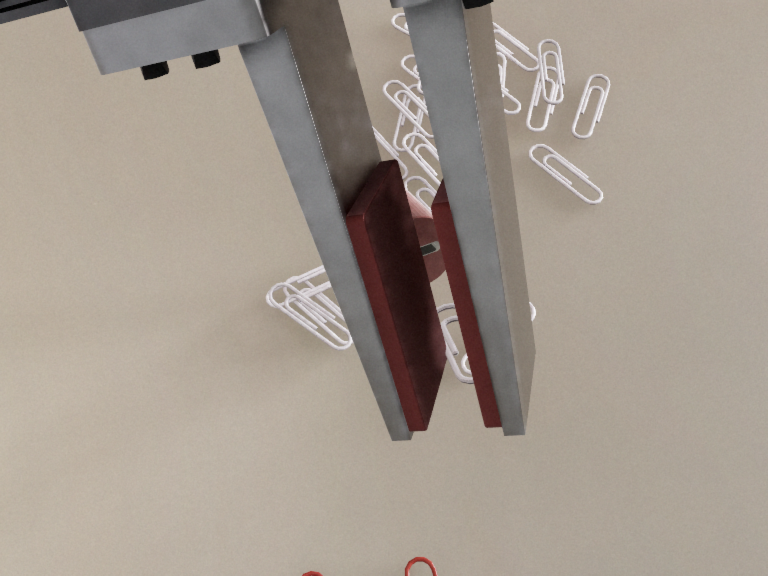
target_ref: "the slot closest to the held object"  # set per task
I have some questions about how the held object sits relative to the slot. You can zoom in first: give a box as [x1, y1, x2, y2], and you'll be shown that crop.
[360, 210, 500, 350]
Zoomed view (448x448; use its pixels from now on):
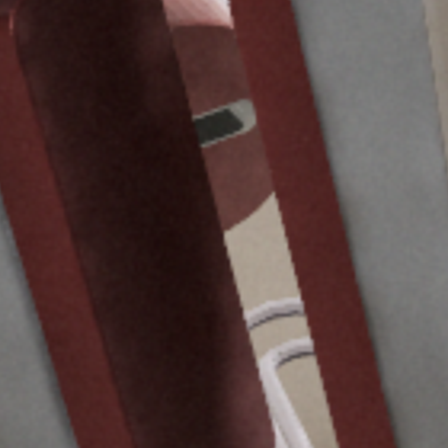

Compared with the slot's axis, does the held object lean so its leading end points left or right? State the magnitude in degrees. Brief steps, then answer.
Leading end at (268, 306)
10 mm back along its center line: (304, 377)
If it were straight, that would be at (324, 372)
The difference has a component of 18.9 px left
At about 14.97 px/mm, that's 18.9 / 14.97 = 1.3 mm
Its tail end leans asin(1.3 / 10) = 7° that way, so its leading end points right
=> Right, 7 degrees

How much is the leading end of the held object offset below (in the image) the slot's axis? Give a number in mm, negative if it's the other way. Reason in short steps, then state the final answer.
Leading end at (268, 306), slot at (188, 136)
Gap along the axis ≈ 22.5 mm
Pushed straight in, it lands at (161, 179)
Its miss has a component of 40.6 px down in the image
Scale that way ≈ 12.52 px/mm
Offset = 40.6 / 12.52 = 3.2 mm
=> 3.2

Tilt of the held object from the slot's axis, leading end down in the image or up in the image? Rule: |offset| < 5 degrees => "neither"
neither

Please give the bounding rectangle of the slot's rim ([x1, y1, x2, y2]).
[130, 106, 245, 165]

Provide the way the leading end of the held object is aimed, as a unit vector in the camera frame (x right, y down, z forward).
[-0.16, -0.43, 0.89]

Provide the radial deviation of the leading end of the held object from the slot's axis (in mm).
3.8 mm
